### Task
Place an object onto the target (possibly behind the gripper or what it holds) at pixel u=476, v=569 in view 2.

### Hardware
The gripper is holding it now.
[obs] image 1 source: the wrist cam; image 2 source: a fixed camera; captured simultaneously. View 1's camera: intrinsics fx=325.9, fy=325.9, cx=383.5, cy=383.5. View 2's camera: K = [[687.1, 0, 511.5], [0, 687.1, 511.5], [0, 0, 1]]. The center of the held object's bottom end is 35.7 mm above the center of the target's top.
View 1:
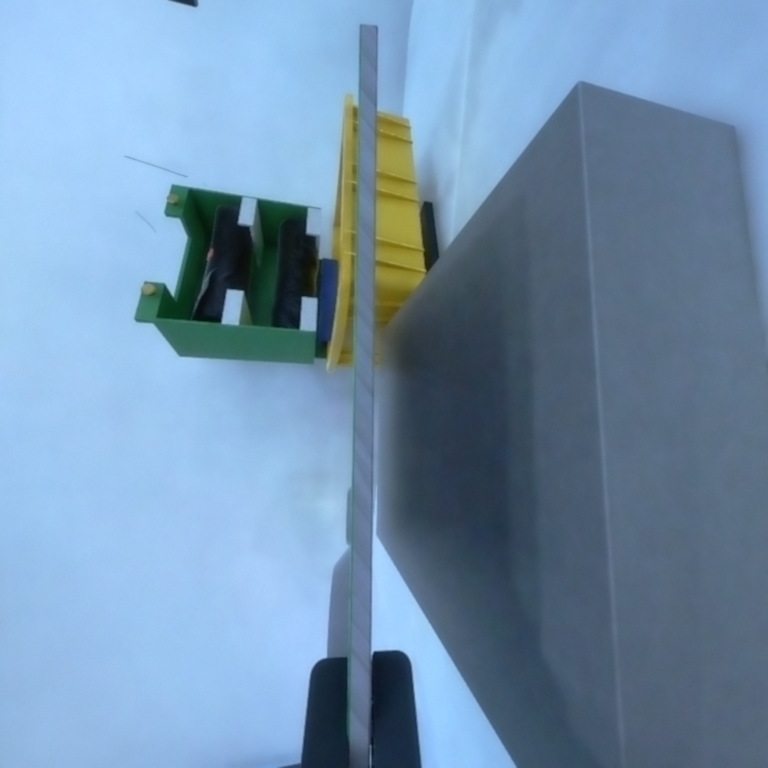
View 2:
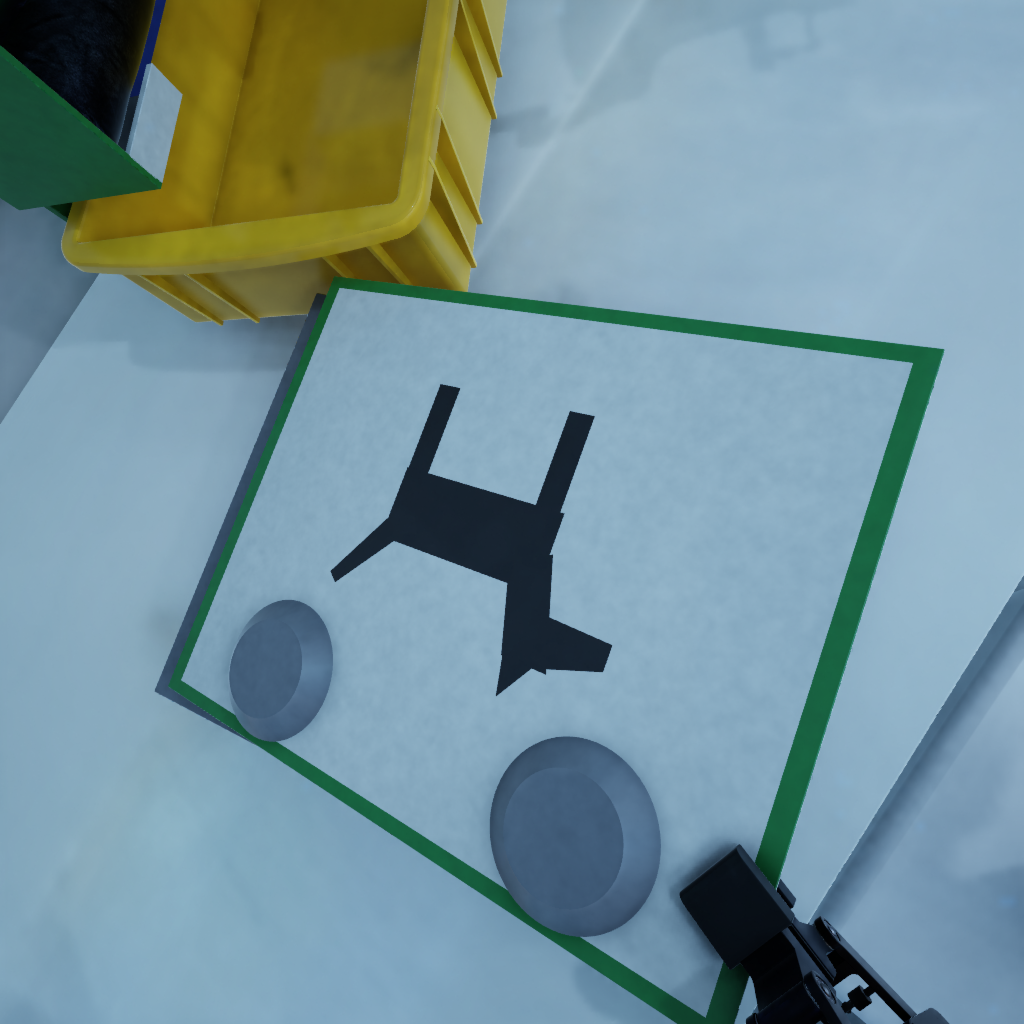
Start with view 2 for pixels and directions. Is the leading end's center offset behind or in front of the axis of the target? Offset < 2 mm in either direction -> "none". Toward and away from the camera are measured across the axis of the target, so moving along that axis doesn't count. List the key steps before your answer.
View 2: leading end at (478, 556), target at (476, 569)
View 1: leading end at (365, 426), target at (420, 434)
Let g be the gap along the axis, d the offset away from view 2's camera, and s the offset downward in view 2
s ≈ -4.8 mm
In view 2 it looks 0.8 mm out along the axis: 0.38 g + 0.92 d + 0.02 s = 0.8
In view 1 it looks 29.0 mm out along the axis: 0.94 g + 0.33 d + 0.03 s = 29.0
Solving: g = 35.9 mm, d = -13.8 mm
Answer: in front

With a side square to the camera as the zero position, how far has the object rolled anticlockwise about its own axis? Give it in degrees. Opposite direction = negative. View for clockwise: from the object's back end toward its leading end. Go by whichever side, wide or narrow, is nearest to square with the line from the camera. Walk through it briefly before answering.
Across its leading end, its midline runs from (380, 821) to (570, 309)
Square to the camera, that would run from (375, 817) to (576, 310)
So it's rolled about 2° anticlockwise
Answer: 2

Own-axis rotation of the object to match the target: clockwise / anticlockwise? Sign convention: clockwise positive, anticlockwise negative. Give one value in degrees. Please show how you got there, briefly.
Across its leading end, its midline runs from (380, 821) to (570, 309)
Matched to the target, that would run from (383, 823) to (567, 308)
So it's rolled about 1° clockwise
Answer: -1

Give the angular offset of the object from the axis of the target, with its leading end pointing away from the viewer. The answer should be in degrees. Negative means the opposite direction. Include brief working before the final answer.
If it were straight, the object would be seen about 23° from end-on
It's seen about 31° from end-on
Its back end leans 31 - 23 = 8° away from the viewer, so its leading end points toward the viewer
Answer: -8
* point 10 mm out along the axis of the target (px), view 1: (404, 433)
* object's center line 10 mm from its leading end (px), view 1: (346, 426)
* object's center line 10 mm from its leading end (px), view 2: (463, 550)
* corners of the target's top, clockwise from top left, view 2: (315, 290), (898, 410), (722, 997), (151, 692)
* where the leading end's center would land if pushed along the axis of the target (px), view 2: (512, 571)
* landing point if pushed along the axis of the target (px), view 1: (429, 427)

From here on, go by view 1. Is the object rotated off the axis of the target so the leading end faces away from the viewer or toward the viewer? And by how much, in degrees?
toward, 9 degrees

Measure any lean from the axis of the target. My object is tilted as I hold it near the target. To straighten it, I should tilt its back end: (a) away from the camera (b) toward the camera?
b
